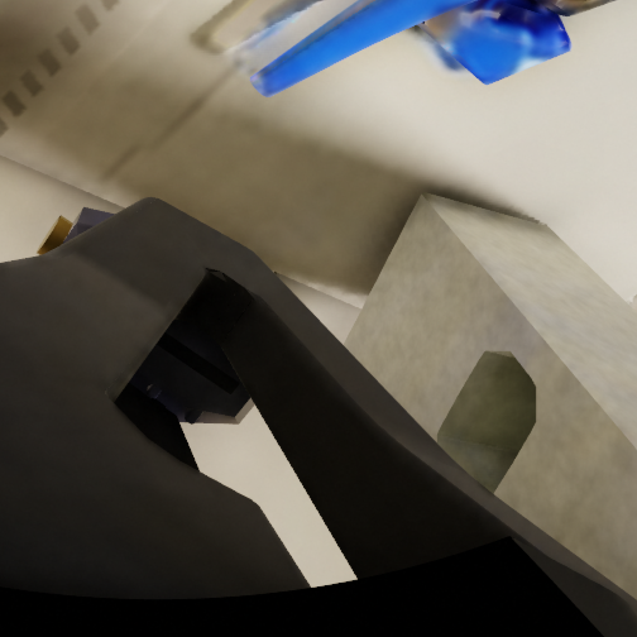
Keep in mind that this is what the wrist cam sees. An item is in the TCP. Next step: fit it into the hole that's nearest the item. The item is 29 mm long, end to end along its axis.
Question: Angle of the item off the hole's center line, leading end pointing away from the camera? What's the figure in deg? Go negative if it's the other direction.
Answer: -6.5
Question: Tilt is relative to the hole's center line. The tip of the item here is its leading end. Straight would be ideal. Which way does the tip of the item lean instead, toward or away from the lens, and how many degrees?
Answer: Toward the lens, 6.5°
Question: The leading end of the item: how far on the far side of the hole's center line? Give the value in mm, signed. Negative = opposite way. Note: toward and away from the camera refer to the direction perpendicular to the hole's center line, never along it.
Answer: -5.1
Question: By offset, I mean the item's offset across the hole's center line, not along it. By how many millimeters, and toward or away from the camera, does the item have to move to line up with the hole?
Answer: 5.1 mm away from the camera.
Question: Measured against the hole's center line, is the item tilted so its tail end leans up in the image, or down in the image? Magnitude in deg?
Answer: Up, 20.9 deg
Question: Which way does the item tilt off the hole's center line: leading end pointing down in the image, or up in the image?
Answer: Down
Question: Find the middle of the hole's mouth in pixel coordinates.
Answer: (483, 428)
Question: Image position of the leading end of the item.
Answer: (264, 380)
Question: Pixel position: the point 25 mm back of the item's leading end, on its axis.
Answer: (75, 252)
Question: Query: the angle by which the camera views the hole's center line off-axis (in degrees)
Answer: 50.7 deg
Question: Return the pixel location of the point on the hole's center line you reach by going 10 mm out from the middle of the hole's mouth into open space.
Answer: (414, 413)
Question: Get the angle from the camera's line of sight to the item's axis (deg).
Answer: 70.7 deg
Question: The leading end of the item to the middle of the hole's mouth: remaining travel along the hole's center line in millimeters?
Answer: 32.9 mm
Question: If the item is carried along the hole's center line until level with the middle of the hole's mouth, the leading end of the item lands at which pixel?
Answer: (513, 432)
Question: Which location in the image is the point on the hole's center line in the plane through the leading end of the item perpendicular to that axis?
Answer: (244, 378)
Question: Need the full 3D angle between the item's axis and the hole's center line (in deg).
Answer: 21.9 deg
